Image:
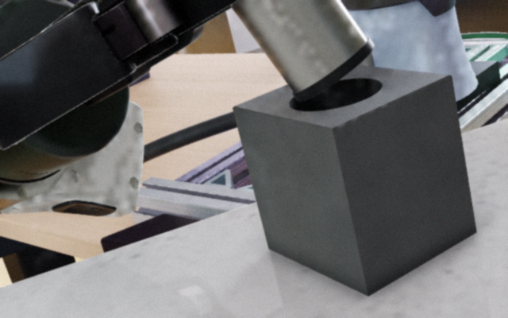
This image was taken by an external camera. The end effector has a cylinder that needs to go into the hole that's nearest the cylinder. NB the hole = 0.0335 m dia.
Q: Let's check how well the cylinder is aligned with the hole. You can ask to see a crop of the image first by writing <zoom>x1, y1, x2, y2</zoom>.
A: <zoom>240, 0, 420, 180</zoom>
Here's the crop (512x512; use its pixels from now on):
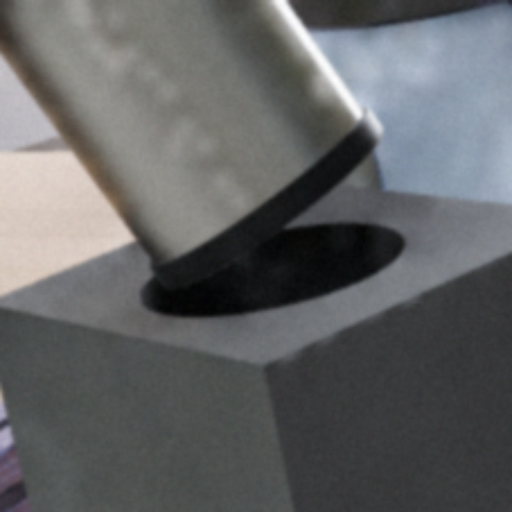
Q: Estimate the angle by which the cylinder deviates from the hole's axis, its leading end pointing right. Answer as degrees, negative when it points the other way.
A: 24
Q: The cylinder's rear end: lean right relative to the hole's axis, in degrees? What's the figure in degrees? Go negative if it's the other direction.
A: -24
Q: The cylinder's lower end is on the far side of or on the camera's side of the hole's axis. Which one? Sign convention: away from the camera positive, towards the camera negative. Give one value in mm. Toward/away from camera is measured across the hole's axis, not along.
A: -1.6
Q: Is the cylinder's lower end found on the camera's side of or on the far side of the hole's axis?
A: Camera's side
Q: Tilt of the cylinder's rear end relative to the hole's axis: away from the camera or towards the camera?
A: Away
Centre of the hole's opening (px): [270, 268]
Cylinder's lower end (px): [274, 210]
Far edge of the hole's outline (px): [263, 233]
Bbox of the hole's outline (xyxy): [139, 223, 405, 317]
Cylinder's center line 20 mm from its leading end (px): [178, 77]
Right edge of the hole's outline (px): [404, 239]
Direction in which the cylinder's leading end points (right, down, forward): [0.60, 0.79, 0.17]
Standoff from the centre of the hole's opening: 7.5 mm
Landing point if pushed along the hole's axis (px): [286, 268]
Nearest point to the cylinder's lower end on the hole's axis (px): [258, 210]
